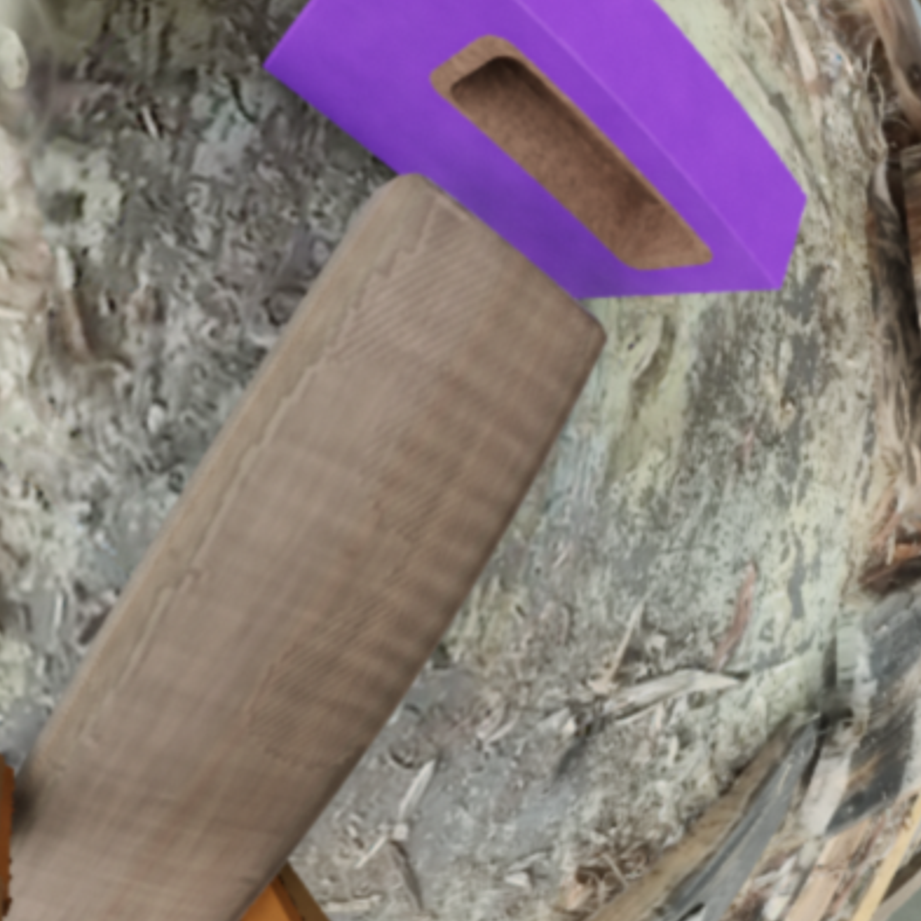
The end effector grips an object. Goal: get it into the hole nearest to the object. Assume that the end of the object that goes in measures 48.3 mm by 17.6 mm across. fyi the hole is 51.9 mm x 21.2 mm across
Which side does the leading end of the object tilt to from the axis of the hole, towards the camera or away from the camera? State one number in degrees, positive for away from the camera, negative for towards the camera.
0

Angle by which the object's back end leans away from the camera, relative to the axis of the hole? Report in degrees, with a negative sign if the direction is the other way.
0

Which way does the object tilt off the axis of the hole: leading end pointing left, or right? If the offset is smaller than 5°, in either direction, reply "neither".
neither

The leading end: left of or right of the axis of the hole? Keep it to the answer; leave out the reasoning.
Left

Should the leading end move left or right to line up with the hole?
Right

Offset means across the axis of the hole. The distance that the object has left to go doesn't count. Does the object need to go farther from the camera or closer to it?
Closer to the camera, by 6.5 mm.

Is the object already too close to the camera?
No

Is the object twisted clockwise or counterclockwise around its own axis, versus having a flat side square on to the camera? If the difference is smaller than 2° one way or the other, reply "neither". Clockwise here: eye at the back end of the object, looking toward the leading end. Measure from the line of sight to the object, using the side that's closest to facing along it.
Clockwise

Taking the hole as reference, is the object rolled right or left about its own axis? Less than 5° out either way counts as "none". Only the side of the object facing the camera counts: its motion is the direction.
none

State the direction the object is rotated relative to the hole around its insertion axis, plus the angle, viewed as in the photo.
counterclockwise, 2°

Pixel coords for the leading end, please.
(500, 257)

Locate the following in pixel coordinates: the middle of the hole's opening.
(577, 169)

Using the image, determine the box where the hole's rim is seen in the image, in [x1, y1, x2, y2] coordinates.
[441, 49, 703, 259]

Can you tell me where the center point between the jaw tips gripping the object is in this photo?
(128, 840)

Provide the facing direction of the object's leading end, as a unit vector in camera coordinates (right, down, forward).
[0.51, -0.82, 0.25]

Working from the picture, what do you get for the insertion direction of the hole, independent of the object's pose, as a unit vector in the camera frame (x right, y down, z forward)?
[0.50, -0.83, 0.26]

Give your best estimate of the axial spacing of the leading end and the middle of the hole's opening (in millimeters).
19.5 mm

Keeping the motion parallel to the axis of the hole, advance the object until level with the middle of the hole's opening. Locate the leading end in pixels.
(546, 173)
